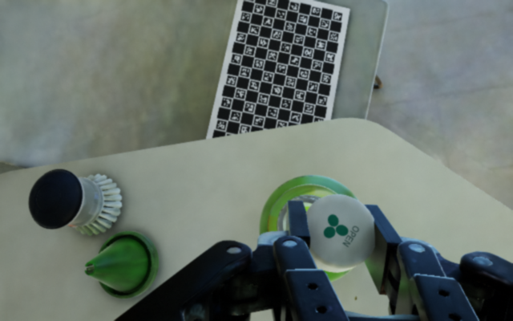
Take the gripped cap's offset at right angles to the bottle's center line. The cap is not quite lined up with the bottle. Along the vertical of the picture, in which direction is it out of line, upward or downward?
Downward
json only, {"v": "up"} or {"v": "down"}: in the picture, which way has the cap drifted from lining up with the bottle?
{"v": "down"}
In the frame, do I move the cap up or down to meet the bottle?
up
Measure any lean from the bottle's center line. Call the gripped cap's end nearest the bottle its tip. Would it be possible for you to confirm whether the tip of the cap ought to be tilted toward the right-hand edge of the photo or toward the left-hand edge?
It ought to be tilted toward the right-hand edge.
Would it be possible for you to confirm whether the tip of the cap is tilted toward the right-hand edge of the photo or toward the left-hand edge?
It is tilted toward the left-hand edge.
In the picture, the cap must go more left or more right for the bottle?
More left
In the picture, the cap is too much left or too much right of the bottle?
Too much right
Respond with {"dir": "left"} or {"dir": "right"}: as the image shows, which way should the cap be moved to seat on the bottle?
{"dir": "left"}
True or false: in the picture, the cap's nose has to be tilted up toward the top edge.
True
